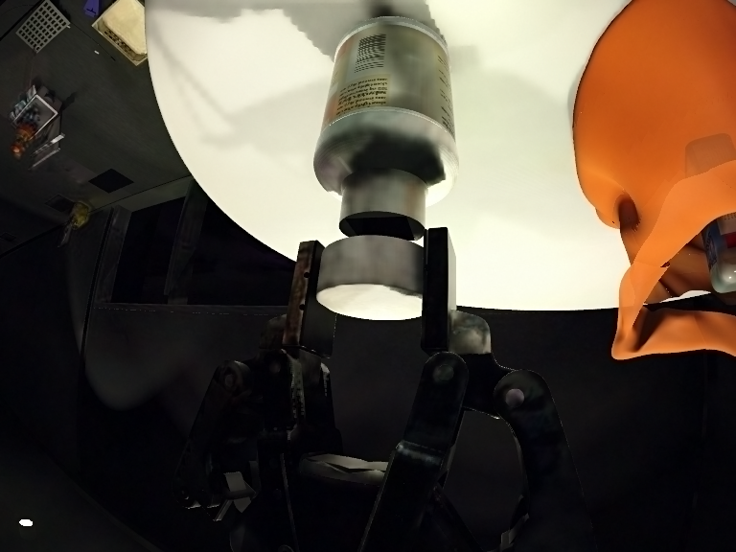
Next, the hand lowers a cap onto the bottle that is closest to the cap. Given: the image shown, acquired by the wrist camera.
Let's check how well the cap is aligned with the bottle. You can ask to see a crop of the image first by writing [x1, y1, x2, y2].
[310, 140, 500, 330]
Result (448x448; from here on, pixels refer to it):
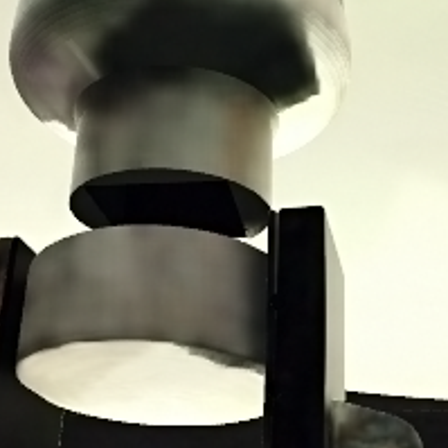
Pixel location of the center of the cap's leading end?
(161, 289)
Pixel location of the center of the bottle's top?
(169, 213)
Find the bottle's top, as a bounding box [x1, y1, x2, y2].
[69, 168, 271, 249]
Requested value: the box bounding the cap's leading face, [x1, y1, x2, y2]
[29, 225, 294, 337]
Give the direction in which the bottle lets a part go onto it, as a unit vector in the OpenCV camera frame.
[0.08, -0.96, 0.26]
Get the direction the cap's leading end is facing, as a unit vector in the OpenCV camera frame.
[0.08, -0.93, 0.37]
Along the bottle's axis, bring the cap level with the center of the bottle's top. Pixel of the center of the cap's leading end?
(167, 213)
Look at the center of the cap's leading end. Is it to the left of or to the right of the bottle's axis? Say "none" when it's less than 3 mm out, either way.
none
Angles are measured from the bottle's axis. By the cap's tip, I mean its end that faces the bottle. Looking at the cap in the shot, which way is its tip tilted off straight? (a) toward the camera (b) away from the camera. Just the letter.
b
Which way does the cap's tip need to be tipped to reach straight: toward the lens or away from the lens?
Toward the lens, by 6°.
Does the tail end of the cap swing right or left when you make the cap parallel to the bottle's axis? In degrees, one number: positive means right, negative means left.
0
